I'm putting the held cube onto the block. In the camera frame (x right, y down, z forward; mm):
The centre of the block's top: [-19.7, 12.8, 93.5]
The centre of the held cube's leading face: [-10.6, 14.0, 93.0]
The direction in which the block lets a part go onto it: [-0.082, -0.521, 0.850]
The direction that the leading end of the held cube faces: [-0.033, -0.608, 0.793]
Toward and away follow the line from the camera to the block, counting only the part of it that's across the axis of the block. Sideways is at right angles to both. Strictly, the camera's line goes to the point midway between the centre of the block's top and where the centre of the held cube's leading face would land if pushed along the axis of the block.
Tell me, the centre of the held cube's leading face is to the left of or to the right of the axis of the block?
right

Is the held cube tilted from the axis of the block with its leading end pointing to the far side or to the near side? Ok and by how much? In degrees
6.4 deg to the near side

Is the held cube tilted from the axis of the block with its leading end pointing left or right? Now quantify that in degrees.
1.9 deg right
